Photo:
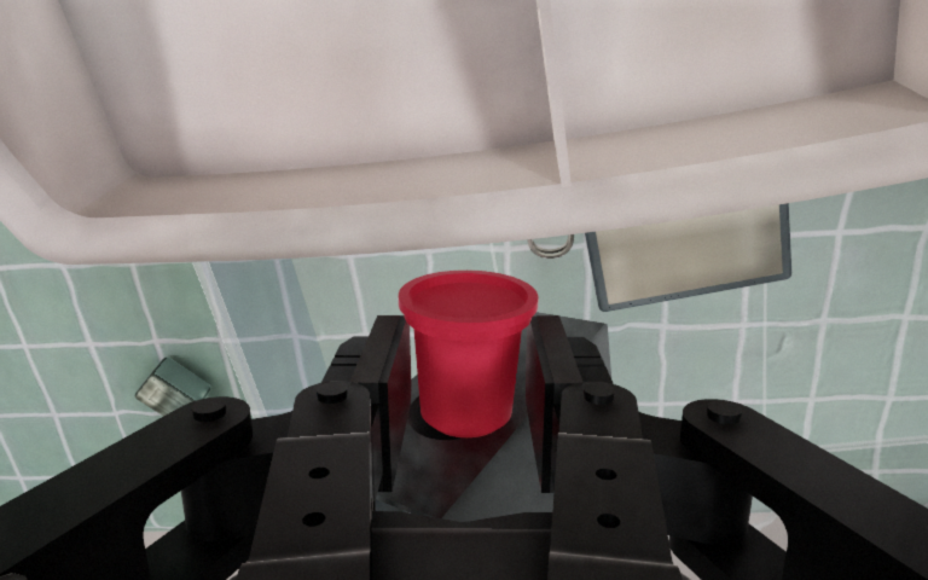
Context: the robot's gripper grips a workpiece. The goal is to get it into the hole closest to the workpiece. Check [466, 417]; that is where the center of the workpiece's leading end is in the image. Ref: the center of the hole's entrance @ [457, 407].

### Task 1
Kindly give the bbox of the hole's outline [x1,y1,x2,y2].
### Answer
[407, 378, 507, 440]
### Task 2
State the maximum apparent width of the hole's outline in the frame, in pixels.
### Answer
101
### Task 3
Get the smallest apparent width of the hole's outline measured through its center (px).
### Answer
59
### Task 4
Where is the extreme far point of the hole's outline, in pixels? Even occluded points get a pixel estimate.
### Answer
[451, 380]
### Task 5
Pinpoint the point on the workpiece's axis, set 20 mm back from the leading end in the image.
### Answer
[467, 338]
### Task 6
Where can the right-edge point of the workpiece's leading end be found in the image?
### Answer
[508, 415]
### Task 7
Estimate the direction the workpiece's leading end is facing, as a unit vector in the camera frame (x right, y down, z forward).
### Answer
[-0.01, 0.93, 0.37]
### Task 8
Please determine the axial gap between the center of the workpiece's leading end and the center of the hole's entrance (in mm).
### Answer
2
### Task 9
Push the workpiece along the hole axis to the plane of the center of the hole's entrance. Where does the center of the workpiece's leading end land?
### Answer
[467, 424]
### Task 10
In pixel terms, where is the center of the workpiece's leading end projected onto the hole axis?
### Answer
[455, 400]
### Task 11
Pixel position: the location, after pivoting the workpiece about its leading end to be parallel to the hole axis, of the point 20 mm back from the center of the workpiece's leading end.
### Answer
[451, 342]
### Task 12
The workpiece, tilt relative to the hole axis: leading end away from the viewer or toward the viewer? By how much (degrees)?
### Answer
3.7° toward
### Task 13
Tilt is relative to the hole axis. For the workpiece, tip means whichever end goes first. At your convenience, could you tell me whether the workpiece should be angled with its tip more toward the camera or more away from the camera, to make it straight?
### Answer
Away
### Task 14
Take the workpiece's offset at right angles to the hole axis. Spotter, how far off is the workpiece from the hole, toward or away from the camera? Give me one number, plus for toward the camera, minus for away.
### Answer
+7 mm
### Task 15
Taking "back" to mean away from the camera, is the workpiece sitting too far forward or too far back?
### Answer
too far forward
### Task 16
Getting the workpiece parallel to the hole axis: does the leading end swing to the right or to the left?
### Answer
right
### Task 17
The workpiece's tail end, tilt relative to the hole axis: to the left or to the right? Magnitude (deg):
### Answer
10.4° right
